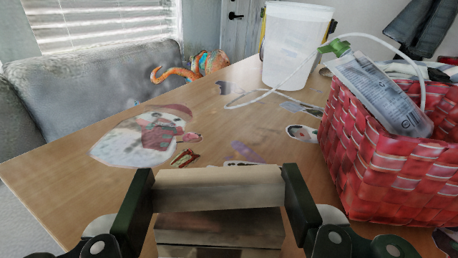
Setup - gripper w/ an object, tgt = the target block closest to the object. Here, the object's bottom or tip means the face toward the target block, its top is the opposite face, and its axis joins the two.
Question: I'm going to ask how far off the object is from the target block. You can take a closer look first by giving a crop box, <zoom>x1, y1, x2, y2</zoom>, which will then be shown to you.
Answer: <zoom>100, 28, 330, 258</zoom>
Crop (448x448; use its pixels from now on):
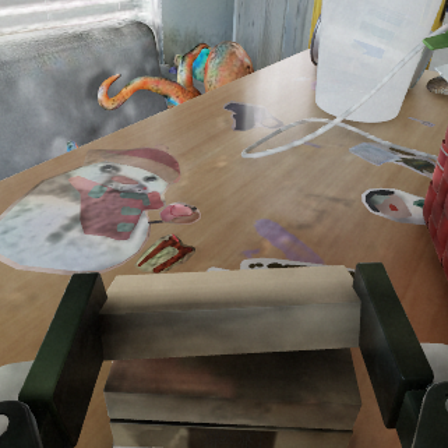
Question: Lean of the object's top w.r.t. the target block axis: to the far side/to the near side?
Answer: Far side
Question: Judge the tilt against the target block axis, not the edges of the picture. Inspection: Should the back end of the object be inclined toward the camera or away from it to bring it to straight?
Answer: The back end should be inclined 19.6° toward the camera.
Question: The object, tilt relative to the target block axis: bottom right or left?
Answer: Right
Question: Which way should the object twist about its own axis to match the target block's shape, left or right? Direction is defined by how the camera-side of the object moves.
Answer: Left
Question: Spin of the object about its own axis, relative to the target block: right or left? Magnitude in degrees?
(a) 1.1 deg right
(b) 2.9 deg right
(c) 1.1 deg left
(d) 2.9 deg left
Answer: b
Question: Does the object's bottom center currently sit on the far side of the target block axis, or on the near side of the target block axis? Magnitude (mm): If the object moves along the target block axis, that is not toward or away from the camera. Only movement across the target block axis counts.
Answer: Far side, 4 mm
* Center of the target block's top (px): (235, 360)
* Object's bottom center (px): (233, 330)
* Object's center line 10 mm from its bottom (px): (232, 301)
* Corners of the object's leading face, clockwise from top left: (120, 315), (343, 304), (366, 347), (98, 362)
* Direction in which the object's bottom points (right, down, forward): [0.03, 0.97, 0.25]
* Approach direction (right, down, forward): [-0.07, 0.82, 0.56]
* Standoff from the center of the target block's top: 9 mm
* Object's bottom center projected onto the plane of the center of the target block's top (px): (232, 348)
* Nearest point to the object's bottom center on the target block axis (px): (237, 342)
